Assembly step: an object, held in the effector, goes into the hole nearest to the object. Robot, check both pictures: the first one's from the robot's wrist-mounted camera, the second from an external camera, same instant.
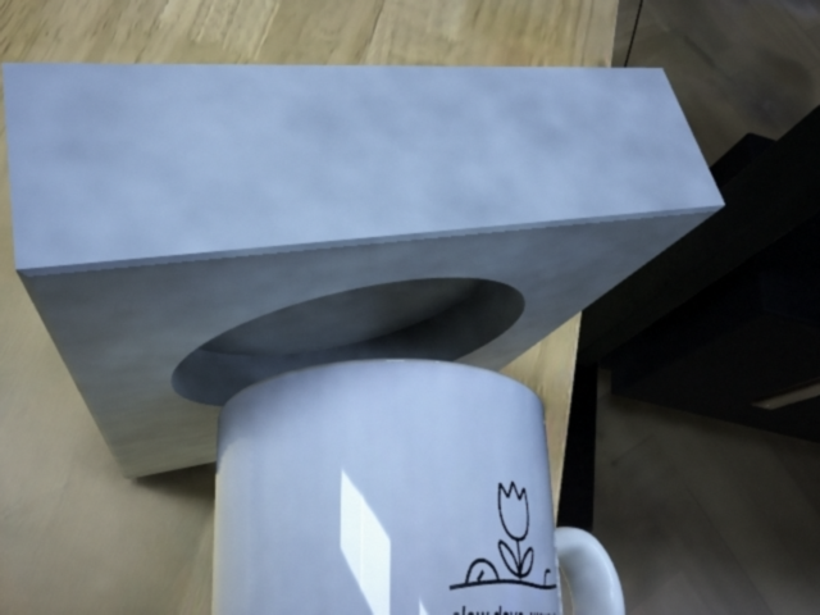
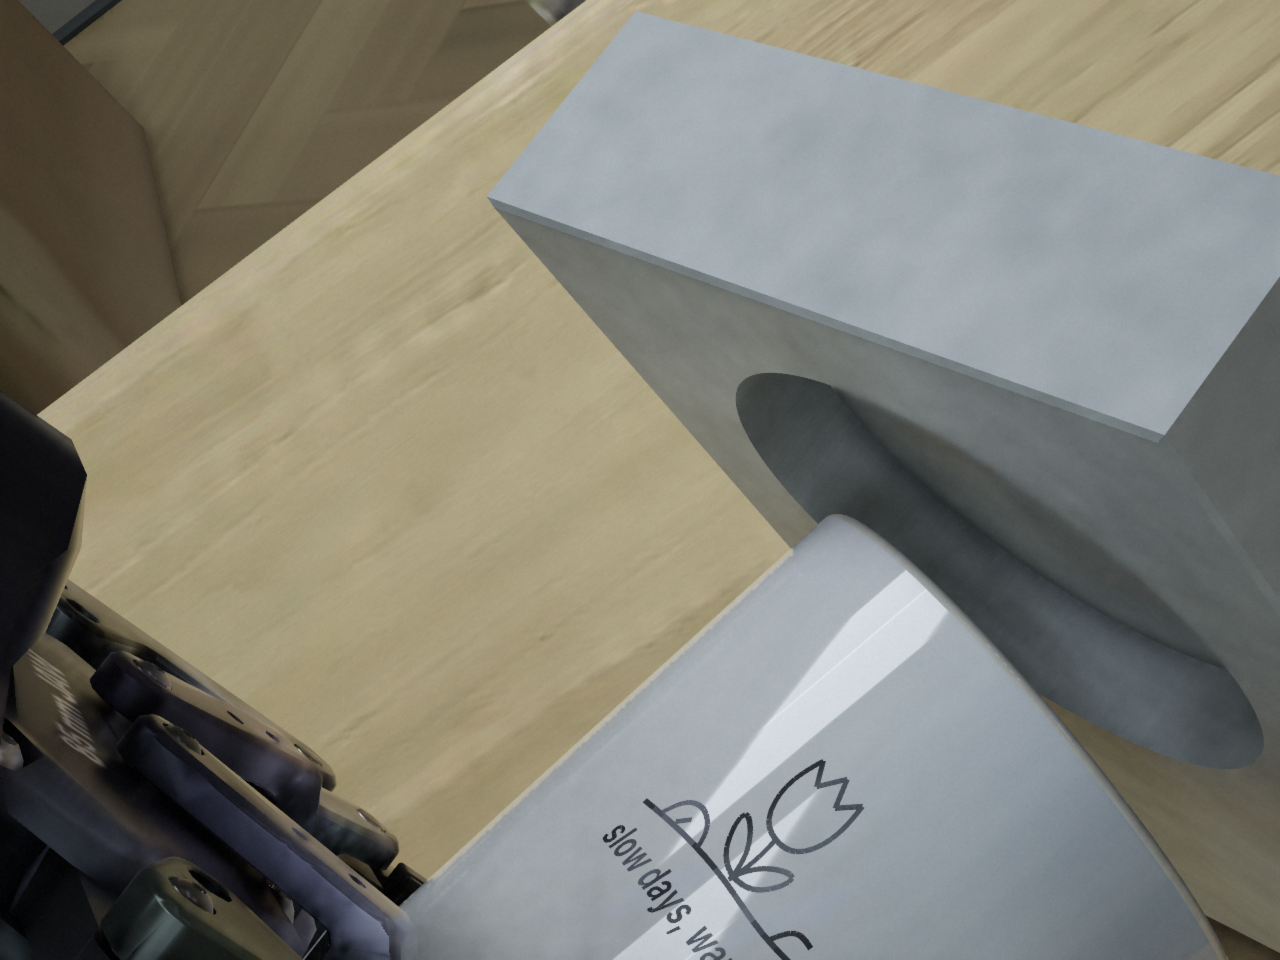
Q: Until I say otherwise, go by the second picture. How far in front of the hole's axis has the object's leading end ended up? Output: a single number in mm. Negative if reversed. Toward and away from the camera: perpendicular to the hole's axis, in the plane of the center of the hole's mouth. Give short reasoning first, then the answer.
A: The second picture: leading end at (1029, 750), hole at (991, 575)
The first picture: leading end at (383, 422), hole at (355, 353)
Let g be the gap along the axis, d the offset away from the second picture's camera, and s the offset to the right in the second picture
s ≈ 18.0 mm
In the second picture it looks 16.3 mm out along the axis: 0.97 g + 0.25 d - 0.01 s = 16.3
In the first picture it looks 2.8 mm across the axis (right is positive): -0.85 d + 0.53 s = 2.8
Solving: g = 14.9 mm, d = 7.9 mm
So: -7.9
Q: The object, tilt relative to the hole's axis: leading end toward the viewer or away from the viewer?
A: Toward
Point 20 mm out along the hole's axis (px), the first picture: (374, 432)
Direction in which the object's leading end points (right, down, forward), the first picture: [-0.05, -0.87, 0.49]
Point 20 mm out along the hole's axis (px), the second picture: (906, 691)
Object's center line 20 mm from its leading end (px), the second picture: (916, 843)
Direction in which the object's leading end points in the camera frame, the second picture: [0.78, -0.62, 0.09]
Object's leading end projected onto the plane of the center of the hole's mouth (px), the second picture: (1091, 664)
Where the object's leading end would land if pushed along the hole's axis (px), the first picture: (370, 369)
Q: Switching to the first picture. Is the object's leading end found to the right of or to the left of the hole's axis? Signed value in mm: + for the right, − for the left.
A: 2.7
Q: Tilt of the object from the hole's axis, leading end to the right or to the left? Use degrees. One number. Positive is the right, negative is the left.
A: 11
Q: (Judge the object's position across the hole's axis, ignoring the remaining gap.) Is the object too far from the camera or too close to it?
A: Too far from the camera, by 19.5 mm.
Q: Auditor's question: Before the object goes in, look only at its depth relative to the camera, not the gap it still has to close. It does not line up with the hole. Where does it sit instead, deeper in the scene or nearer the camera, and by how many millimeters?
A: Deeper in the scene, 19.5 mm
